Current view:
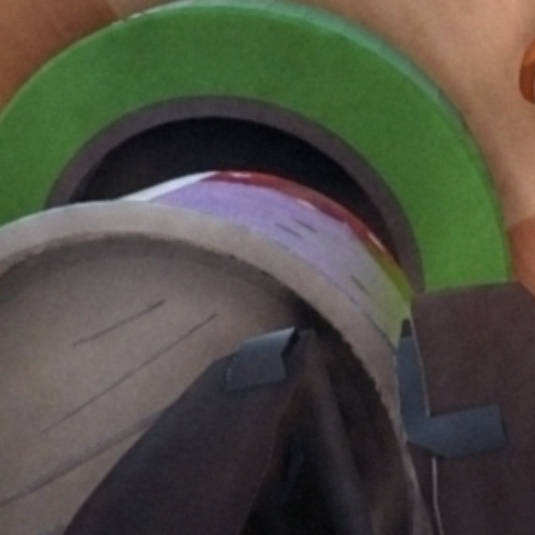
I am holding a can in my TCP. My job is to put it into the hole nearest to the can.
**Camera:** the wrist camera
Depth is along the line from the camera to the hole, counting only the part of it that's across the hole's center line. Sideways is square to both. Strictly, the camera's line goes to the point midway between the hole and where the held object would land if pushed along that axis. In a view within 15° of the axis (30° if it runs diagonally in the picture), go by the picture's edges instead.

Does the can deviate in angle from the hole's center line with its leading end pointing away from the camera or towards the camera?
away

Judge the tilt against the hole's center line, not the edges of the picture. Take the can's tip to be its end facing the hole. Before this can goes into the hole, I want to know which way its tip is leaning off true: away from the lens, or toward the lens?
Away from the lens

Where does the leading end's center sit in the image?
x=232, y=362

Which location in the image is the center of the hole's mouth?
x=222, y=290

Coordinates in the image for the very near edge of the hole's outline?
x=295, y=135

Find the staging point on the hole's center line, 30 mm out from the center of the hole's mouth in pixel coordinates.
x=179, y=370

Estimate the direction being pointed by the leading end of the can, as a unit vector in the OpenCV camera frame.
[0.17, -0.11, 0.98]

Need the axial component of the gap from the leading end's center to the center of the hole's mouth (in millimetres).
21

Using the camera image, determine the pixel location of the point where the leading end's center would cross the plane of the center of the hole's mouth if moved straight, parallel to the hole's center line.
x=257, y=306
